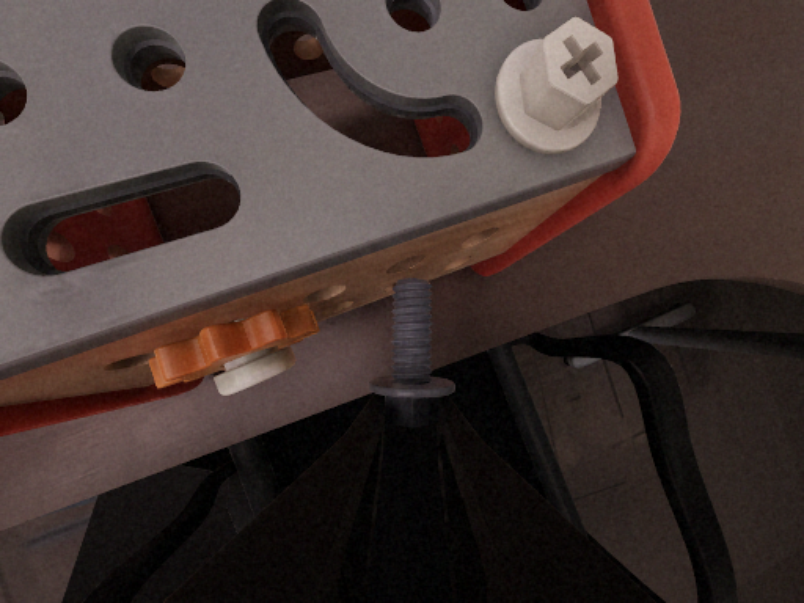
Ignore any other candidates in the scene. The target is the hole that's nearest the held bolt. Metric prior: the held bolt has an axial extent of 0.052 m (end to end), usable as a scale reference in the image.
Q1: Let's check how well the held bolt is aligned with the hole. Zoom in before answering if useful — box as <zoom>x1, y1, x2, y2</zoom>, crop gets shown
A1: <zoom>300, 230, 540, 470</zoom>
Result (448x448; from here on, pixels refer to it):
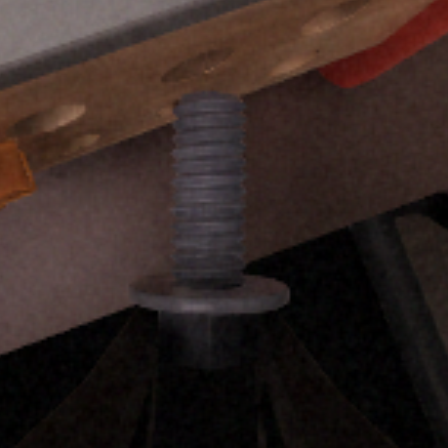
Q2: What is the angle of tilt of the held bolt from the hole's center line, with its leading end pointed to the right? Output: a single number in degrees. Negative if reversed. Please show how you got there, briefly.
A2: Leading end at (212, 97)
50 mm back along its center line: (209, 341)
If it were straight, that would be at (306, 324)
The difference has a component of 96.4 px to the left
At about 4.96 px/mm, that's 96.4 / 4.96 = 19.4 mm
Its rear end leans asin(19.4 / 50) = 23° that way, so its leading end points to the right
So: 23
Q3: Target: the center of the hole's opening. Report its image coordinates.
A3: (197, 66)
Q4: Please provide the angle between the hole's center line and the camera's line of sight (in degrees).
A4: 75
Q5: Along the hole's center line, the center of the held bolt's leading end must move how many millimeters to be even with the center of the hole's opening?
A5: 8.5 mm
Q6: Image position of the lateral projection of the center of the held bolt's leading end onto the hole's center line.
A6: (212, 101)
